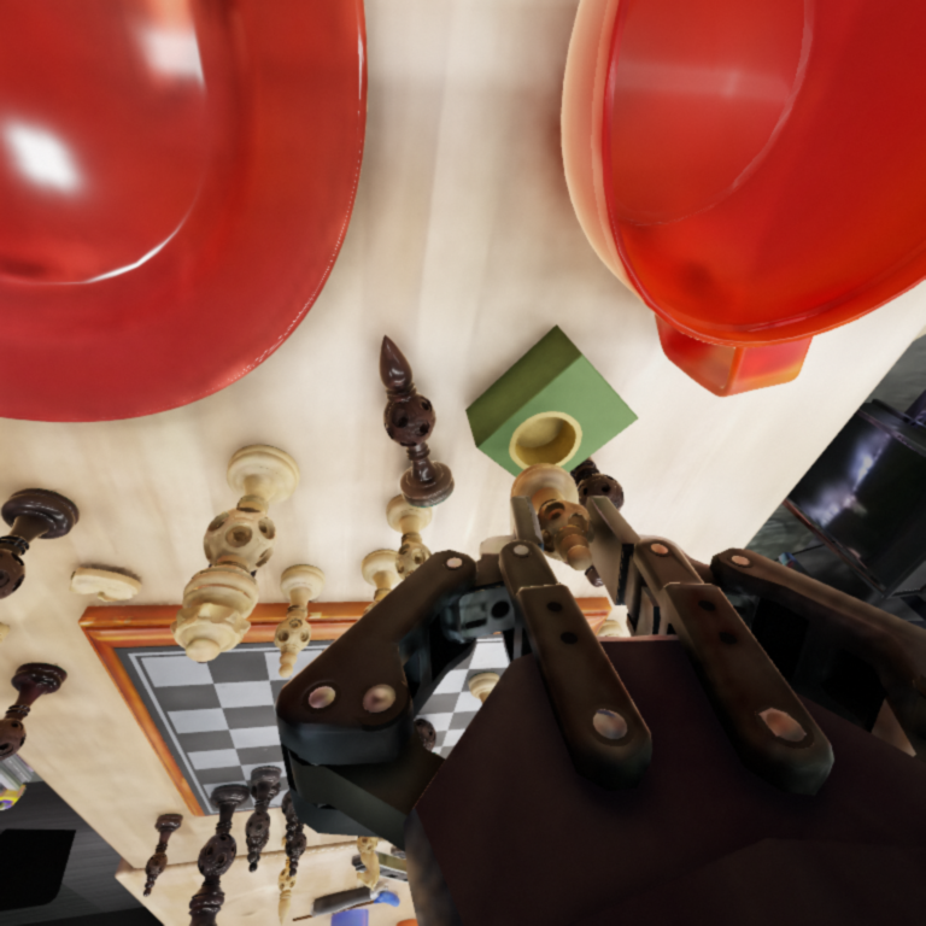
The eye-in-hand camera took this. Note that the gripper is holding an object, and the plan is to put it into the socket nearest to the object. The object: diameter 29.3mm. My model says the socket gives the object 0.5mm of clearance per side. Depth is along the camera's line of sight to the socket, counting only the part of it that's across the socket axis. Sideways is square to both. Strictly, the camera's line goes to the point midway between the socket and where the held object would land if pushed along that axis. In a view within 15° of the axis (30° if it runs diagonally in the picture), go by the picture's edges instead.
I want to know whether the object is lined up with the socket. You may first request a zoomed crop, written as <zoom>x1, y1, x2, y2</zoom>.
<zoom>300, 350, 690, 740</zoom>
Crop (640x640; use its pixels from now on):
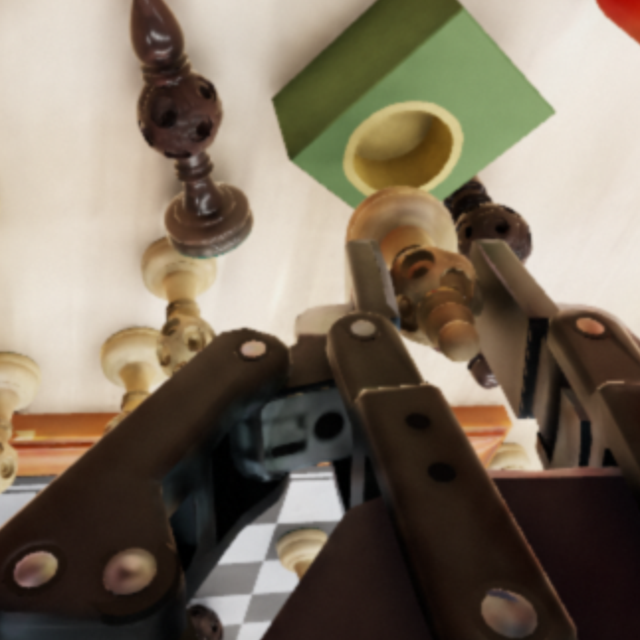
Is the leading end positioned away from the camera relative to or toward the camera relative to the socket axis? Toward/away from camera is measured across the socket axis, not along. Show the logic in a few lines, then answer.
Leading end at (399, 236), socket at (403, 153)
Gap along the axis ≈ 28.6 mm
Pushed straight in, it lands at (371, 174)
Its miss has a component of 5.8 px away from the camera
Scale that way ≈ 2.55 px/mm
Offset = 5.8 / 2.55 = 2.3 mm
Answer: away
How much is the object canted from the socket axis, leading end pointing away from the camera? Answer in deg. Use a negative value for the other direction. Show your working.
If it were straight, the object would be seen about 46° from end-on
It's seen about 21° from end-on
Its back end leans 46 - 21 = 25° toward the camera, so its leading end points away from the camera
Answer: 25
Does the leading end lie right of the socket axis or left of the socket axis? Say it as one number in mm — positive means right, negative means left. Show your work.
Leading end at (399, 236), socket at (403, 153)
Gap along the axis ≈ 28.6 mm
Pushed straight in, it lands at (371, 174)
Its miss has a component of 37.4 px left
Scale that way ≈ 3.38 px/mm
Offset = 37.4 / 3.38 = 11.1 mm
Answer: -11.1
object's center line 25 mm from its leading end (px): (417, 270)
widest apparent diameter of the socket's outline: 104 px
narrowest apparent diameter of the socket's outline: 78 px
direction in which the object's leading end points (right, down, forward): [0.01, -0.25, 0.97]
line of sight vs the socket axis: 40°
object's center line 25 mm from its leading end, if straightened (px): (428, 304)
